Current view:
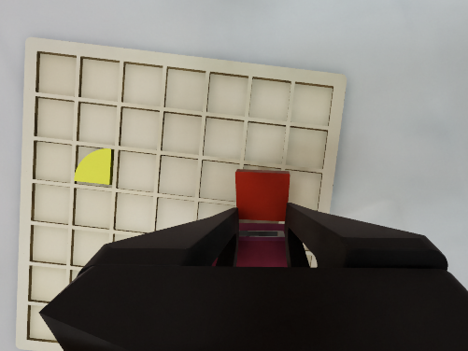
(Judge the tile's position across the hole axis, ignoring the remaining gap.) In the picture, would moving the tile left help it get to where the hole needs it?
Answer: Yes
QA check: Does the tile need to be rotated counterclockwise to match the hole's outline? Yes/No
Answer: Yes
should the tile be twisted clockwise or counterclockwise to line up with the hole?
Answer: counterclockwise
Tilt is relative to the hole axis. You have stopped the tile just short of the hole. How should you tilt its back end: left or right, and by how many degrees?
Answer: Right, 3°
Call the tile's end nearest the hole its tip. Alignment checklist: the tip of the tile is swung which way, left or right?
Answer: right
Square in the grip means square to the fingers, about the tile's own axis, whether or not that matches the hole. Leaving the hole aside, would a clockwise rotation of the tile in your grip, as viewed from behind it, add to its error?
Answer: Yes
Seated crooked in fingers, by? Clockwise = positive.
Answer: +4°
